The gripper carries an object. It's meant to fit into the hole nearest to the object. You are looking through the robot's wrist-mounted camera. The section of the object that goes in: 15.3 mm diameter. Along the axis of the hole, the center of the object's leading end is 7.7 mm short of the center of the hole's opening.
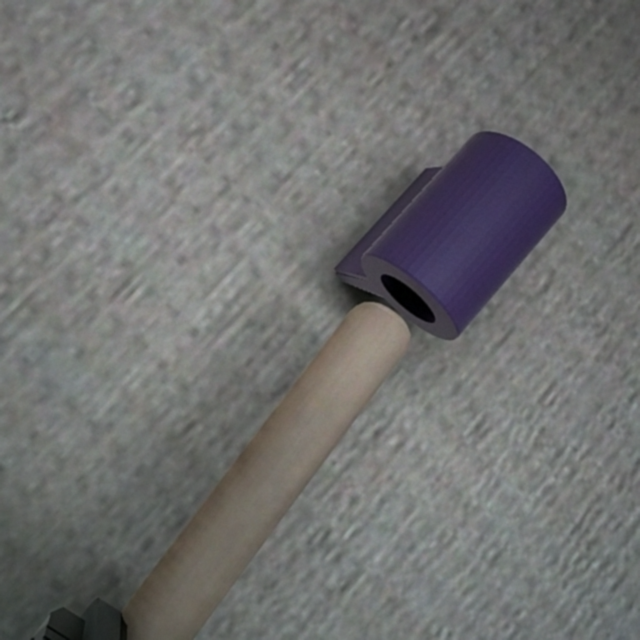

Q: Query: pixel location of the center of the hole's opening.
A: (407, 298)
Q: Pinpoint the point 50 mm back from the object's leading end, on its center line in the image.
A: (251, 505)
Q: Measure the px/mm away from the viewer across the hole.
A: 1.2
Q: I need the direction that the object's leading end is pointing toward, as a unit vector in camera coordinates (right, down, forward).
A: [0.59, -0.79, 0.17]
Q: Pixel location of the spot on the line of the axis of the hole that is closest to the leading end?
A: (386, 323)
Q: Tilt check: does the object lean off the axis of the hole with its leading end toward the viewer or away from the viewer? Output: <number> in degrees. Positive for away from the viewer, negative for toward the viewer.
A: -0.4
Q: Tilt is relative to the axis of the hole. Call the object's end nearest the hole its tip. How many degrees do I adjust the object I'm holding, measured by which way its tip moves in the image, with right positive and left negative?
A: 5.2°
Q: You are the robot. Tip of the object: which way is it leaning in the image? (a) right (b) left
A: b
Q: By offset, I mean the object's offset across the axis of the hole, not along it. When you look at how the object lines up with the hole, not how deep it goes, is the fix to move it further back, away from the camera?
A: Yes
